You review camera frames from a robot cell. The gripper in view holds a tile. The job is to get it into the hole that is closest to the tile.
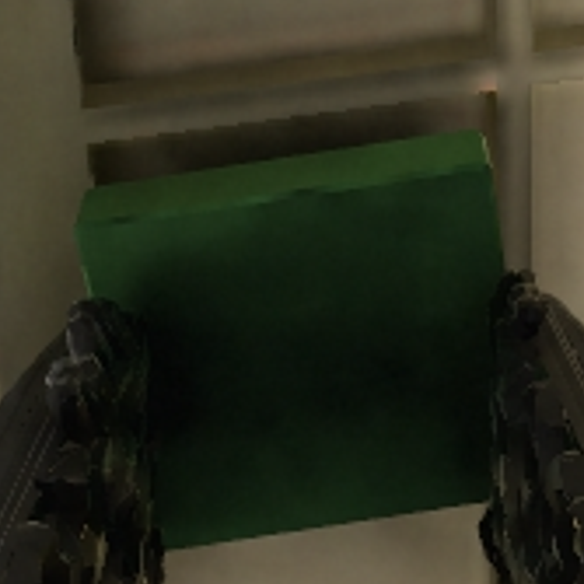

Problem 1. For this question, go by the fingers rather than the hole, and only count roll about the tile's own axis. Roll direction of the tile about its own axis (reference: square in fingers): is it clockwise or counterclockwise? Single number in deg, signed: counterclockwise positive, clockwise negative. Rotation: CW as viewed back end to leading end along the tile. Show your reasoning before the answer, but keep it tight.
Across its leading end, its midline runs from [123, 353] to [506, 294]
Square in the fingers, that would run from [120, 330] to [507, 317]
So it's rolled about 8° counterclockwise
=> 8

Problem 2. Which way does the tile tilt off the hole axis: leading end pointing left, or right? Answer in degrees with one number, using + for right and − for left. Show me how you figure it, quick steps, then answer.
Leading end at [315, 324]
10 mm back along its center line: [314, 424]
If it were straight, that would be at [338, 420]
The difference has a component of 23.6 px left
At about 16.67 px/mm, that's 23.6 / 16.67 = 1.4 mm
Its back end leans asin(1.4 / 10) = 8° that way, so its leading end points right
=> 8

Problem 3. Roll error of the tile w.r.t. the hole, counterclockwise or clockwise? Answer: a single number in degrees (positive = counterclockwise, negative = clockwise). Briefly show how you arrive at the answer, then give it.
Across its leading end, its midline runs from [123, 353] to [506, 294]
Matched to the hole, that would run from [120, 336] to [507, 312]
So it's rolled about 6° counterclockwise
=> 6

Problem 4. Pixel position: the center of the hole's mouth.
[307, 293]

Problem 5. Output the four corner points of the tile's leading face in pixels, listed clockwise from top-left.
[81, 186], [482, 125], [527, 449], [162, 505]

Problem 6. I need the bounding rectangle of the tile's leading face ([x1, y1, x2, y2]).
[81, 125, 527, 505]

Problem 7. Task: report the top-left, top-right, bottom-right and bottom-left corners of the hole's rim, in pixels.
[81, 140], [499, 88], [503, 426], [124, 488]

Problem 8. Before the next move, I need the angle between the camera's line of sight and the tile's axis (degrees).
36°

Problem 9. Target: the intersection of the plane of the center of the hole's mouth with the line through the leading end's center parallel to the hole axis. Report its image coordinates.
[308, 297]
